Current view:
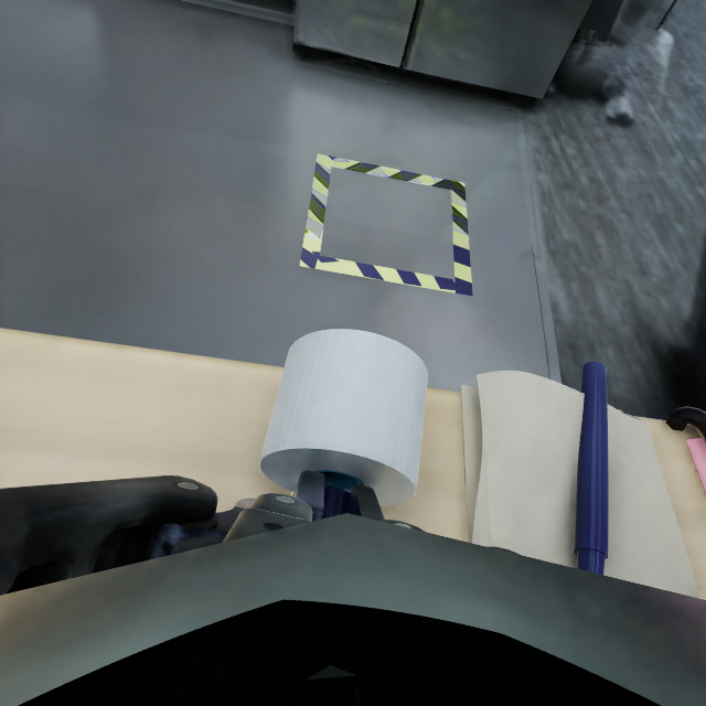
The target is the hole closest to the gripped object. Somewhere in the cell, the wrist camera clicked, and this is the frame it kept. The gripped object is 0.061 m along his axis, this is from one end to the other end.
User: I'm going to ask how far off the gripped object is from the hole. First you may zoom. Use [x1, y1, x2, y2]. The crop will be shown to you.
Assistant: [290, 420, 410, 540]
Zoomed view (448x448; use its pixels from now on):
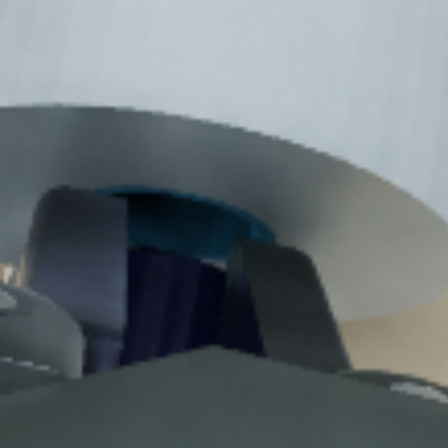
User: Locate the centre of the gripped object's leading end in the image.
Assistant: [166, 273]
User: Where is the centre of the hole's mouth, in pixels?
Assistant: [174, 224]
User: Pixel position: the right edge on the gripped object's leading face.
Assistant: [243, 287]
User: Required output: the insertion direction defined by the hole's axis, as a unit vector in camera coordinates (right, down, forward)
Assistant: [0.16, -0.83, 0.53]
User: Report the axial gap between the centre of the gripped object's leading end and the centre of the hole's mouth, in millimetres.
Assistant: 3
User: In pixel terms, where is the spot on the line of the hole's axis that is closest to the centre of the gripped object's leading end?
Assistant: [168, 261]
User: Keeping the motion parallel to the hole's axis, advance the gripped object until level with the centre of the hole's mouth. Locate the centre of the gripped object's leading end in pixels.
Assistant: [172, 237]
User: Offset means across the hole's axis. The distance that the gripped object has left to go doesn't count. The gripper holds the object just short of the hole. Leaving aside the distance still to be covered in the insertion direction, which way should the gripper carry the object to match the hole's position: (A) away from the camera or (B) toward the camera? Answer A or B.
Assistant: B
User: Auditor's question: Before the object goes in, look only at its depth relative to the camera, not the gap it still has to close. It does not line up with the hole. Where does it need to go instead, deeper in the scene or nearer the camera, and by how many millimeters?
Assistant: Nearer the camera, 3 mm
